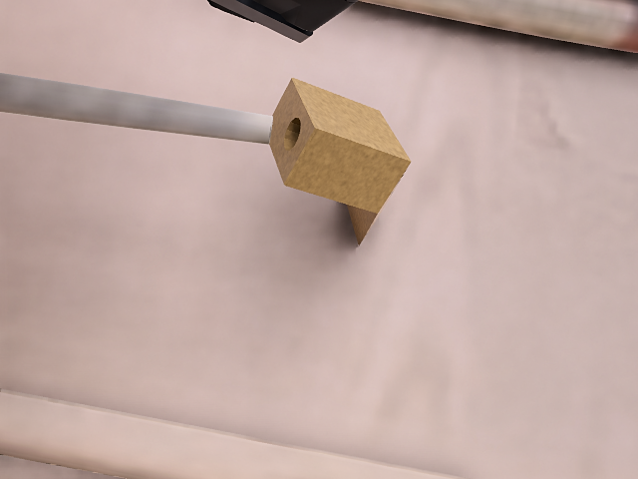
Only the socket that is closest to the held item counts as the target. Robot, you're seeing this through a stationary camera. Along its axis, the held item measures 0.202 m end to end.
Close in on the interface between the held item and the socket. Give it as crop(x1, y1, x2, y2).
crop(130, 0, 330, 200)
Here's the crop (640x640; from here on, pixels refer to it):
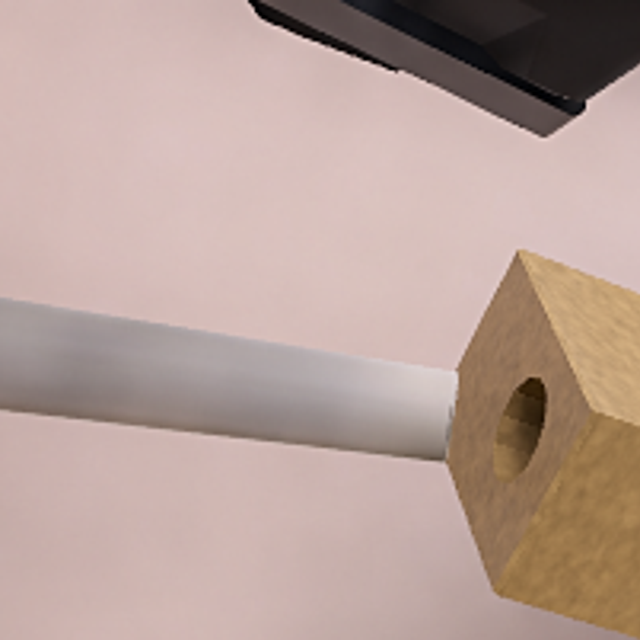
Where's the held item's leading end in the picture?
(450, 417)
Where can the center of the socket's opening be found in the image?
(519, 430)
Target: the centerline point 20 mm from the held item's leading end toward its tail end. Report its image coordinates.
(221, 386)
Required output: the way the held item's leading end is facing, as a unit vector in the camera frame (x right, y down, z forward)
[0.99, 0.13, 0.02]
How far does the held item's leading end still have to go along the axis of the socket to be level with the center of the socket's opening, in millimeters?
6.7 mm
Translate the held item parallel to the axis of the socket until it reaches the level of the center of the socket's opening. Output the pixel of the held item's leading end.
(517, 440)
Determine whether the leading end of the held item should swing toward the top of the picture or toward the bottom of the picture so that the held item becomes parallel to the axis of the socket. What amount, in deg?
11° down
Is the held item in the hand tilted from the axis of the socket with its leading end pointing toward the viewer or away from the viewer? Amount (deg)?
25° toward
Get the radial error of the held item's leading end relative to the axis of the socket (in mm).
1.0
